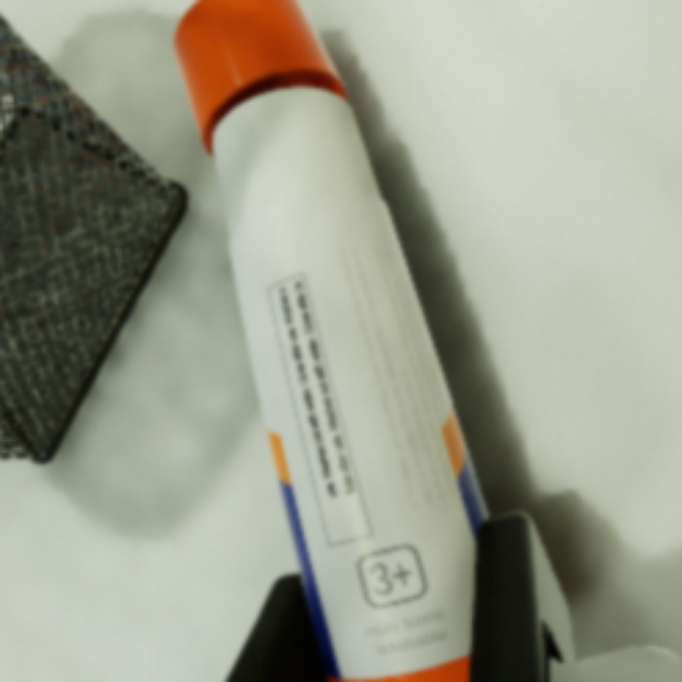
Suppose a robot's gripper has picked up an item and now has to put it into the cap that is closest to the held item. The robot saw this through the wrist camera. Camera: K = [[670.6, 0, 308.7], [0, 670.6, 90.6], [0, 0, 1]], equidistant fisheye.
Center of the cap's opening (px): [276, 122]
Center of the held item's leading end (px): [283, 134]
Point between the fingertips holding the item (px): [424, 600]
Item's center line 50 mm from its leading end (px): [359, 421]
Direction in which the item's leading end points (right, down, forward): [-0.23, -0.76, 0.61]
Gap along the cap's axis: 5 mm
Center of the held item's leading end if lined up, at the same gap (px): [285, 143]
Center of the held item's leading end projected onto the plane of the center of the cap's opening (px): [274, 113]
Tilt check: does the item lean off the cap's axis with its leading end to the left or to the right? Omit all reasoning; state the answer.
Right
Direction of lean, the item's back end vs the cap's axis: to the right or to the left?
Left
